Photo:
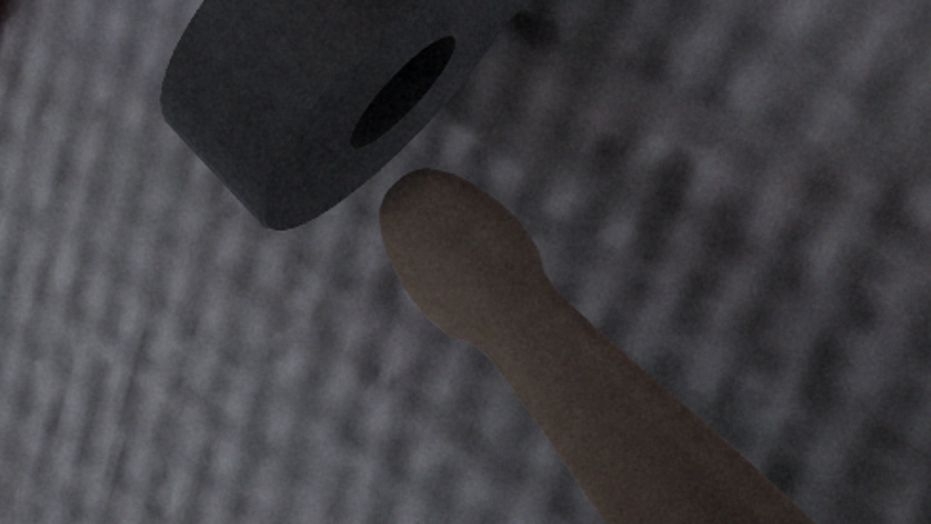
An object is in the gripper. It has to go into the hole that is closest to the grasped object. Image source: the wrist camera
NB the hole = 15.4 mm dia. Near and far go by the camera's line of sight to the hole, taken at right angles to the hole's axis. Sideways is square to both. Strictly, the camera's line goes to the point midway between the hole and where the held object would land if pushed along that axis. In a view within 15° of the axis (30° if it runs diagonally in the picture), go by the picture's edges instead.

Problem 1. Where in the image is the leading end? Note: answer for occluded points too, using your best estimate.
(397, 183)

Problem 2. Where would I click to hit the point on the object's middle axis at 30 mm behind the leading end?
(604, 416)

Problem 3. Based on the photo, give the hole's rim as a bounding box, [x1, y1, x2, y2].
[350, 36, 455, 148]

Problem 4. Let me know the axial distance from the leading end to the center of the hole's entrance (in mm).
4.9 mm

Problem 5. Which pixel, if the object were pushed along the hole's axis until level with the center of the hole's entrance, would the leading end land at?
(365, 152)

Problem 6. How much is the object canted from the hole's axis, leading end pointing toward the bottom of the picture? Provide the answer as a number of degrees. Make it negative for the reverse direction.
-3.2

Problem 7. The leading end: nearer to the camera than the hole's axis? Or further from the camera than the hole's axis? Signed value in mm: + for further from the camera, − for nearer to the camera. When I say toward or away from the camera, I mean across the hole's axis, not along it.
+5.5

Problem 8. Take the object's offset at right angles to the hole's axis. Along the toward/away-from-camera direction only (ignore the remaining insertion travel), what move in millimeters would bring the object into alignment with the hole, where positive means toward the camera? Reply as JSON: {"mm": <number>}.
{"mm": 5.5}

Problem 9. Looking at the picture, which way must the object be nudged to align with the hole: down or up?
Up
